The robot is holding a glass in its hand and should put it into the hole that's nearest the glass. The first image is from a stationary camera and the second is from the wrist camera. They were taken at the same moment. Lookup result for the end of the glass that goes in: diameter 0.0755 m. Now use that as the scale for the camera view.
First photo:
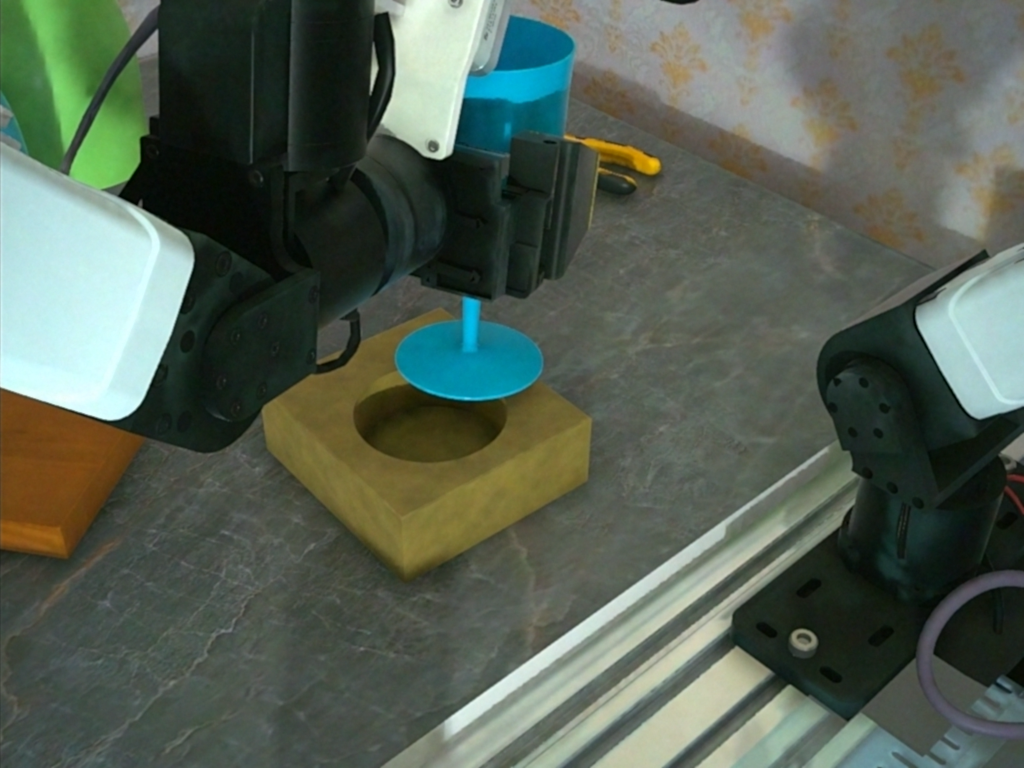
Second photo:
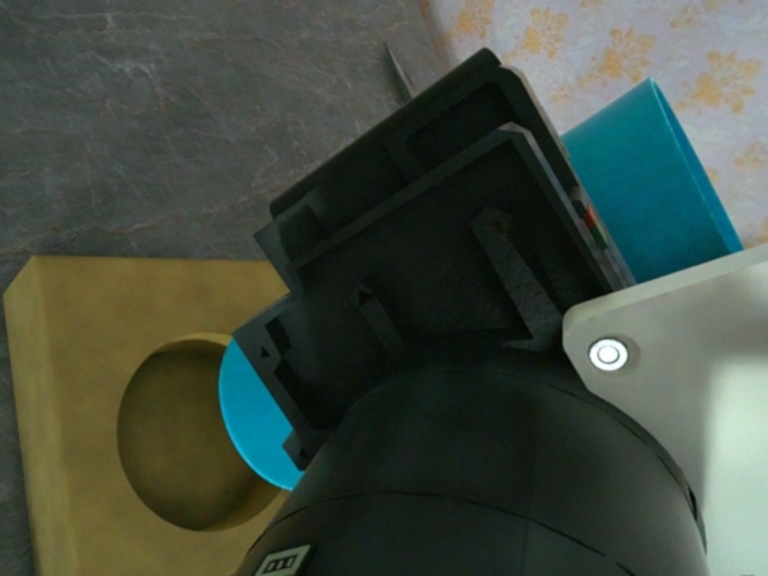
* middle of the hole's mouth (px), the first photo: [430, 411]
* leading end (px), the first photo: [469, 359]
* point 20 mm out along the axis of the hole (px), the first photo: [429, 380]
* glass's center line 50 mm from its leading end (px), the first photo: [473, 273]
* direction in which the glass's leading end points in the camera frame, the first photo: [-0.06, 0.84, 0.54]
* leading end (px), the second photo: [296, 396]
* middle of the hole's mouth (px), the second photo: [218, 425]
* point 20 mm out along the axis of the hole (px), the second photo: [244, 416]
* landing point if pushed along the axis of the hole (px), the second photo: [272, 405]
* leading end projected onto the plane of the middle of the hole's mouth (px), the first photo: [469, 387]

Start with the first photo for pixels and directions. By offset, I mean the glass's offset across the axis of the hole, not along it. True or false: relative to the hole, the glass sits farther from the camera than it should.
True

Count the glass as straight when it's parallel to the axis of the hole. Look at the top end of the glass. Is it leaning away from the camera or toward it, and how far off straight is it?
Away from the camera, 5 degrees

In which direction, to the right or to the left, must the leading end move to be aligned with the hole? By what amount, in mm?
left, 20.2 mm

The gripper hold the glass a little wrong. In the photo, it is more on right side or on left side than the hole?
Right side
